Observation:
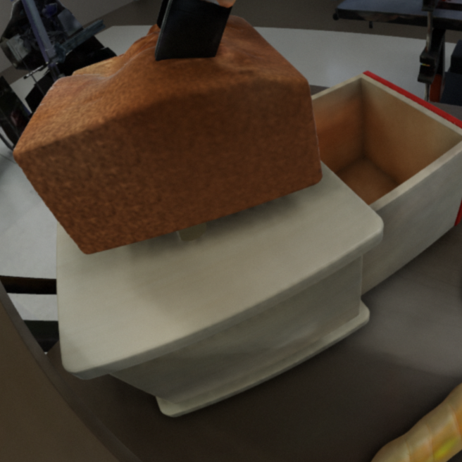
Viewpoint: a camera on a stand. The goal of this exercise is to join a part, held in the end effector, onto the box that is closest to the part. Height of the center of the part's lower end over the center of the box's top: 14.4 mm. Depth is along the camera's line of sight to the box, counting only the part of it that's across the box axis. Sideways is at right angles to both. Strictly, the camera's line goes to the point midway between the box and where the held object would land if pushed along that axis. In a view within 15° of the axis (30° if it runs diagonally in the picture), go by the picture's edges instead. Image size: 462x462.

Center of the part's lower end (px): (188, 157)
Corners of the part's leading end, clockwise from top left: (106, 138), (260, 88), (322, 184), (86, 257)
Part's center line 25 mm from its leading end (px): (172, 118)
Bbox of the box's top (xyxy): [59, 92, 391, 376]
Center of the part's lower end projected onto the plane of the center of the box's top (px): (196, 177)

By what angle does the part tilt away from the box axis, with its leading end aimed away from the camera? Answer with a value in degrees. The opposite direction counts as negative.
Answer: -1

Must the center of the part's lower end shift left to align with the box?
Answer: Yes

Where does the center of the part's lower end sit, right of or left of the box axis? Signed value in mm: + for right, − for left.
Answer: 15

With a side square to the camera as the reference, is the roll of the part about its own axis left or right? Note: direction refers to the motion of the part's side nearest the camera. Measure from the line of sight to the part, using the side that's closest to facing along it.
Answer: Left

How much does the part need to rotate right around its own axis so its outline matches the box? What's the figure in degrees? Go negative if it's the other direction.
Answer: 9

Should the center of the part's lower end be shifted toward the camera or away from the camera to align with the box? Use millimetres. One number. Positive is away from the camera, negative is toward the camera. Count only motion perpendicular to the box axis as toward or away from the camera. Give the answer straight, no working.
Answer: -10

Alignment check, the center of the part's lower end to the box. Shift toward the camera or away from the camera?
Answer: Toward
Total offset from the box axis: 18 mm
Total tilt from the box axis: 1°
